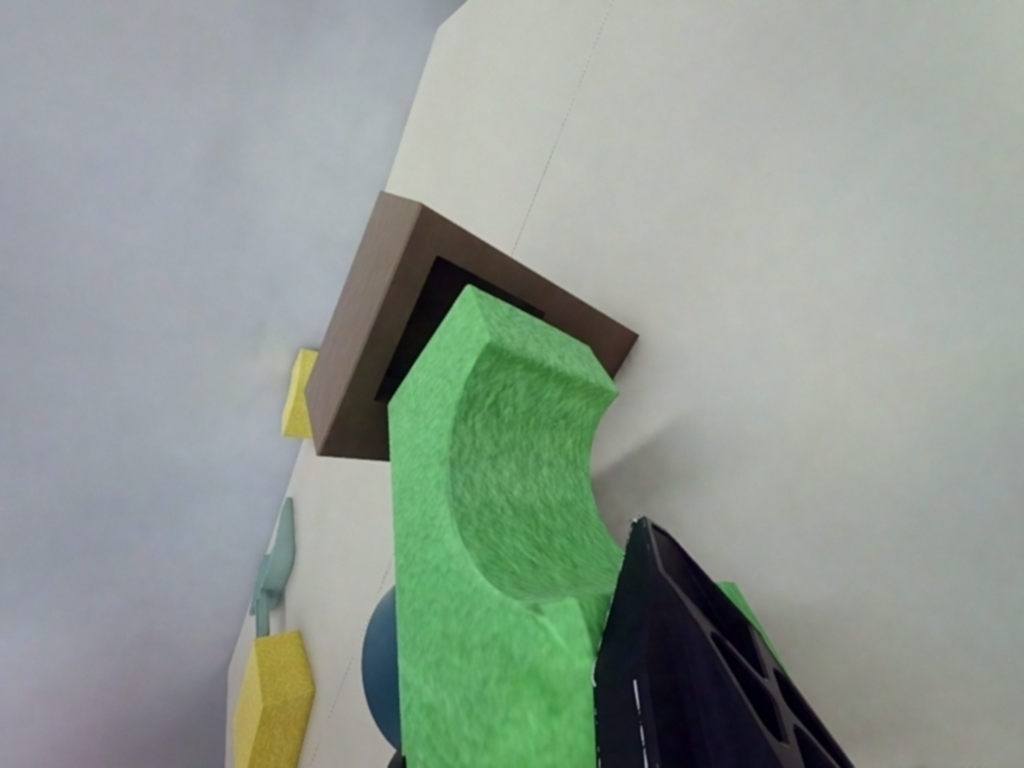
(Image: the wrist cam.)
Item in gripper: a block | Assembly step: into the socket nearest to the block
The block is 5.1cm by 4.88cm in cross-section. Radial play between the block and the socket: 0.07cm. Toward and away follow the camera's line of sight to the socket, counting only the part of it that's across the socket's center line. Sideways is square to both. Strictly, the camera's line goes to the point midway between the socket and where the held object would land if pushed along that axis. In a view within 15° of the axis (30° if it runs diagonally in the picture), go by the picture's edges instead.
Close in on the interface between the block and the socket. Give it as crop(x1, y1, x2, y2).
crop(270, 138, 900, 768)
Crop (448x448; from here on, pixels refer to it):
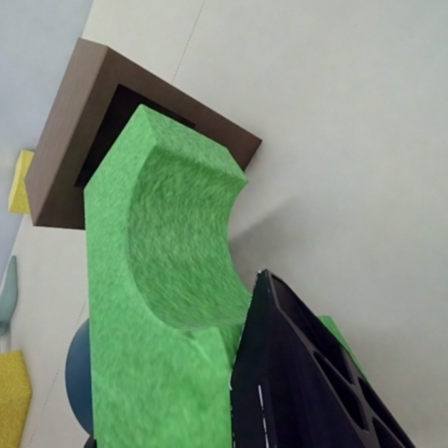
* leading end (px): [156, 166]
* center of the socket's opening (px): [139, 152]
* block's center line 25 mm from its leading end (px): [169, 209]
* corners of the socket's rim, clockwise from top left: [118, 83], [196, 123], [154, 202], [73, 186]
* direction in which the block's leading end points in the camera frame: [-0.25, -0.70, 0.66]
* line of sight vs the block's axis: 46 degrees
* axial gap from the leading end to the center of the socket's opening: 17 mm
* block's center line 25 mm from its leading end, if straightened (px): [185, 194]
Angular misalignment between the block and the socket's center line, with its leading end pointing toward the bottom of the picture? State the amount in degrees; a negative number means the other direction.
-21
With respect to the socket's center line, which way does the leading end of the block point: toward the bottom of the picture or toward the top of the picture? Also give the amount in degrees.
up, 21 degrees
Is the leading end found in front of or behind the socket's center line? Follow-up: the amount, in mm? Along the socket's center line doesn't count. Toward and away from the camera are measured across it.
0 mm
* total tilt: 21 degrees
